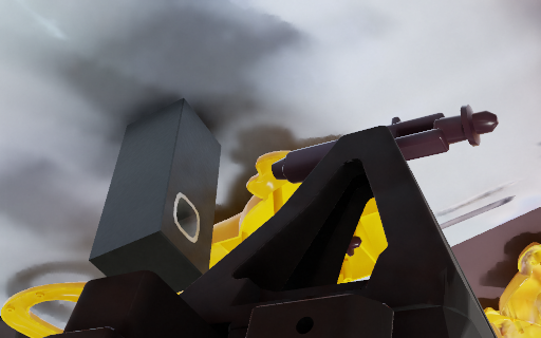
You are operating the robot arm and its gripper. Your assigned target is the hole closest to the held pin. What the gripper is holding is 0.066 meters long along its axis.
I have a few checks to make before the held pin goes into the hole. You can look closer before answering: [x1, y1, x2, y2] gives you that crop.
[150, 90, 370, 310]
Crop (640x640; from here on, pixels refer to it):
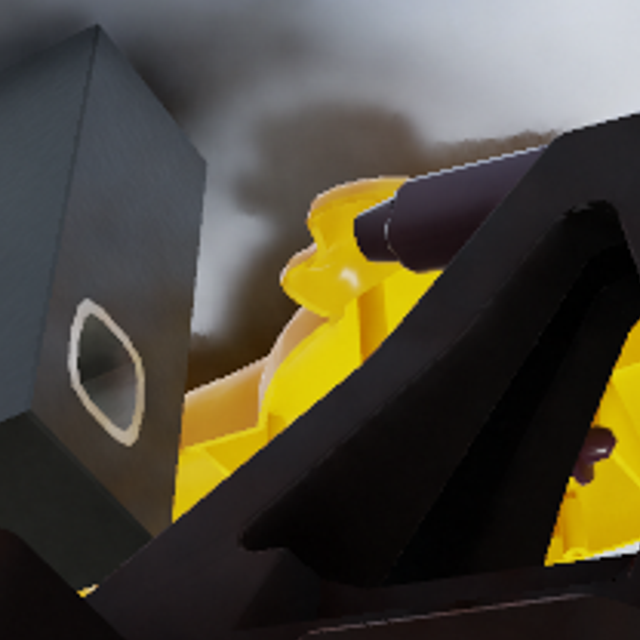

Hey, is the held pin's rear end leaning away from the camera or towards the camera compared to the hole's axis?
towards

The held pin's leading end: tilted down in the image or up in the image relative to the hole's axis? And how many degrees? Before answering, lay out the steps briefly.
Leading end at (366, 238)
10 mm back along its center line: (450, 218)
If it were straight, that would be at (452, 202)
The difference has a component of 14.2 px down in the image
At about 9.79 px/mm, that's 14.2 / 9.79 = 1.5 mm
Its rear end leans asin(1.5 / 10) = 9° that way, so its leading end points up in the image
So: 9° up

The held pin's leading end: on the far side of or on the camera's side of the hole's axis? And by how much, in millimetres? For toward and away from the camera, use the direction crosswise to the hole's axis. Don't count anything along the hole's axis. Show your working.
Leading end at (366, 238), hole at (107, 371)
Gap along the axis ≈ 35.5 mm
Pushed straight in, it lands at (85, 356)
Its miss has a component of 14.8 px towards the camera
Scale that way ≈ 4.18 px/mm
Offset = 14.8 / 4.18 = 3.5 mm
So: 3.5 mm to the camera's side
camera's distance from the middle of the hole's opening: 21.4 cm
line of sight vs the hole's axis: 63°
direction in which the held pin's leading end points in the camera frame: [-0.85, 0.20, 0.49]
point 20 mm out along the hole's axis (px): (260, 308)
